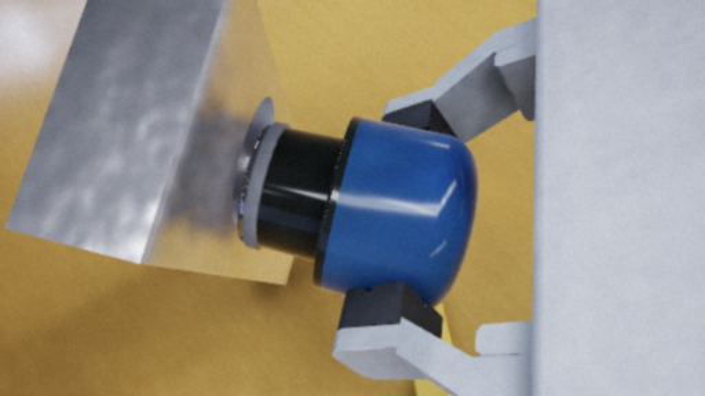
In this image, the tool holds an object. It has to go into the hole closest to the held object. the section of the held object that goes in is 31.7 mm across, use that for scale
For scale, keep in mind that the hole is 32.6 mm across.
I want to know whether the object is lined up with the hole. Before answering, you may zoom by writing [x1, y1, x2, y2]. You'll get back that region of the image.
[90, 6, 480, 396]
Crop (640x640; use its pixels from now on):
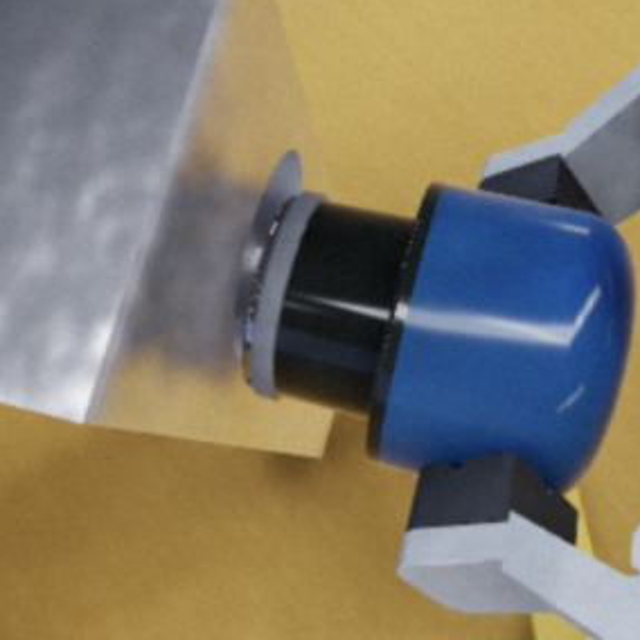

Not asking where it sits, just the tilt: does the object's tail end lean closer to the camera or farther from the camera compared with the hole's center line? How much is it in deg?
Closer, 1 degree

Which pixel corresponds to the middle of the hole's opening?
(270, 254)

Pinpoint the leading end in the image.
(273, 290)

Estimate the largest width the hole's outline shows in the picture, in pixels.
215 px

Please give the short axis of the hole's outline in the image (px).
46 px

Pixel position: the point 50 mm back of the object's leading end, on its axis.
(599, 368)

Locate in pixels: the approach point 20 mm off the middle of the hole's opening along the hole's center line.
(397, 287)

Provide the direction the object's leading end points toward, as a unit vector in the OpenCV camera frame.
[-0.97, -0.23, 0.04]

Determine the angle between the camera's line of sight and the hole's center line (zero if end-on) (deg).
78 degrees

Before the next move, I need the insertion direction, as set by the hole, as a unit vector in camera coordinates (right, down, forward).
[-0.97, -0.25, 0.03]

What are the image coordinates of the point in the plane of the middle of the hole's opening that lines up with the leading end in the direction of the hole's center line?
(259, 287)
